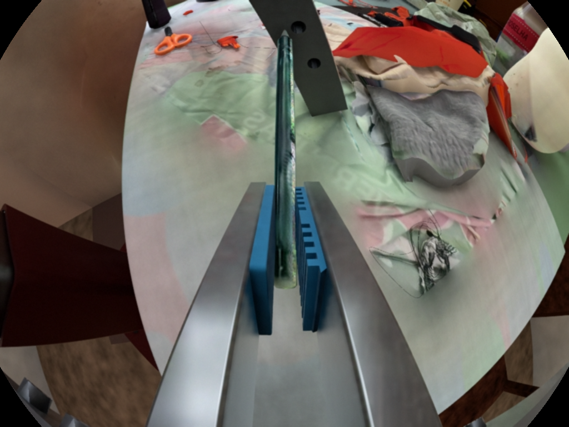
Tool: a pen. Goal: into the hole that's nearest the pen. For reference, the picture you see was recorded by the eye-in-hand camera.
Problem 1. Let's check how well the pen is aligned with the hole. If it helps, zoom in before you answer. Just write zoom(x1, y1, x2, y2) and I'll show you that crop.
zoom(230, 0, 330, 100)
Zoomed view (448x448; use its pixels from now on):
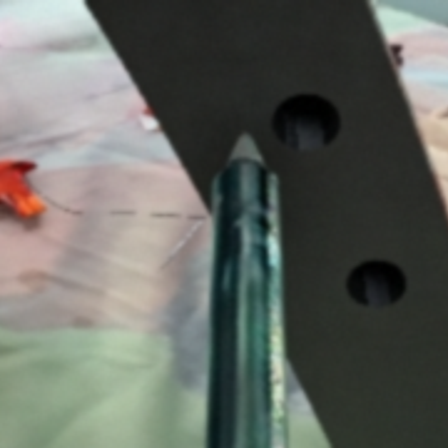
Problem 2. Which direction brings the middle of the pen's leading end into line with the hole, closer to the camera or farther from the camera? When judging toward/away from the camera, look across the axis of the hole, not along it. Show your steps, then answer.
Leading end at [245, 133], hole at [306, 122]
Gap along the axis ≈ 5.6 mm
Pushed straight in, it lands at [245, 119]
Its miss has a component of 4.4 px closer to the camera
Scale that way ≈ 5.61 px/mm
Offset = 4.4 / 5.61 = 0.8 mm
So: farther
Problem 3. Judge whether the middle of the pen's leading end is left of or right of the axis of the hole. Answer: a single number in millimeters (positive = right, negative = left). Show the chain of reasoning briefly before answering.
Leading end at [245, 133], hole at [306, 122]
Gap along the axis ≈ 5.6 mm
Pushed straight in, it lands at [245, 119]
Its miss has a component of 60.4 px left
Scale that way ≈ 6.87 px/mm
Offset = 60.4 / 6.87 = 8.8 mm
So: -8.8
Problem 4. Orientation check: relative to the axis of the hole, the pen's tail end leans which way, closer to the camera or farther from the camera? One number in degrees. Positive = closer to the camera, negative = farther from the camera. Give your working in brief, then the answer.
If it were straight, the pen would be seen about 24° from end-on
It's seen about 32° from end-on
Its tail end leans 32 - 24 = 8° farther from the camera, so its leading end points closer to the camera
So: -8
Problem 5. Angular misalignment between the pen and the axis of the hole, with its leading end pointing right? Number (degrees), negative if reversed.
0
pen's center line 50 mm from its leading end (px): [246, 357]
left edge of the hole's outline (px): [271, 123]
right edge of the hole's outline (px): [341, 122]
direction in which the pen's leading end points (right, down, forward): [0.00, -0.98, 0.19]
